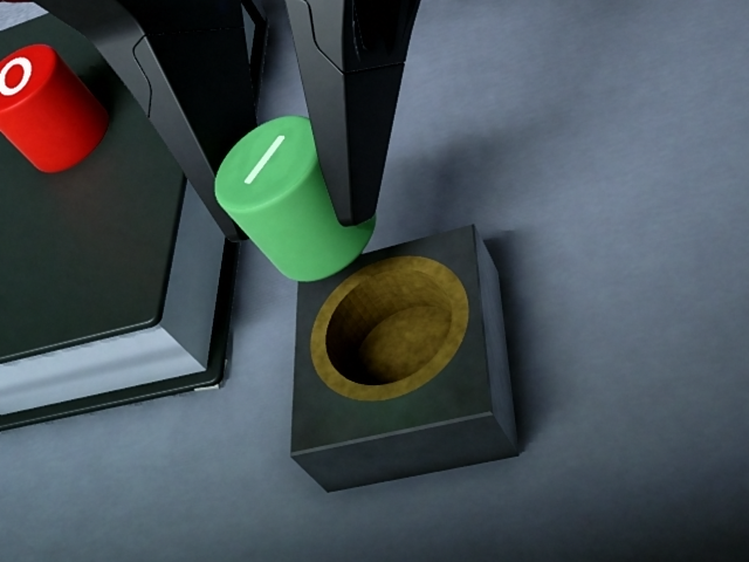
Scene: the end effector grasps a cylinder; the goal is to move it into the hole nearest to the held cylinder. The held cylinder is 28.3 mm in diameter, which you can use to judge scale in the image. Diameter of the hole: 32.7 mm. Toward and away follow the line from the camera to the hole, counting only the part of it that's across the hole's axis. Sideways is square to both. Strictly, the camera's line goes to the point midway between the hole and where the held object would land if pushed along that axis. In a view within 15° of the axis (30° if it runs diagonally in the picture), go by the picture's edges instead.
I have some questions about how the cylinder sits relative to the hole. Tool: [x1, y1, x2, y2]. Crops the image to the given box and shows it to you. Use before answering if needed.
[240, 70, 600, 430]
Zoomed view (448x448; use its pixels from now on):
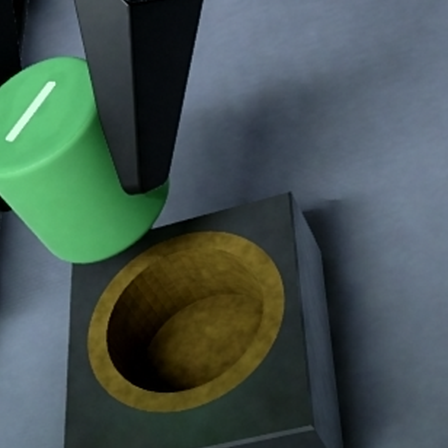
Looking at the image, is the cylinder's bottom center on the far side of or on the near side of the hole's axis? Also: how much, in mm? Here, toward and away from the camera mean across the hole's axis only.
Far side, 21.5 mm
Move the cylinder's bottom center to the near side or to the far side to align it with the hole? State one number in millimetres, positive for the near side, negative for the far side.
21.5
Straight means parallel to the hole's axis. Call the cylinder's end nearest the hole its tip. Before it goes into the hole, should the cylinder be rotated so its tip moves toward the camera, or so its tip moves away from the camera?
It should be rotated so its tip moves away from the camera.
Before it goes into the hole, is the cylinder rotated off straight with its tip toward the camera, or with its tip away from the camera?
It's rotated with its tip toward the camera.
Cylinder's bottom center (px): [108, 206]
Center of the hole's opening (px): [183, 317]
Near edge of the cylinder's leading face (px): [135, 246]
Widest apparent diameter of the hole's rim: 169 px
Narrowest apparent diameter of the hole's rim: 130 px
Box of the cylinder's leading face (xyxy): [46, 150, 172, 266]
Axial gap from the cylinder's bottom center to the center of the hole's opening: 15.1 mm
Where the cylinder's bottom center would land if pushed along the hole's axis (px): [138, 250]
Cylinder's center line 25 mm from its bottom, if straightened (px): [51, 124]
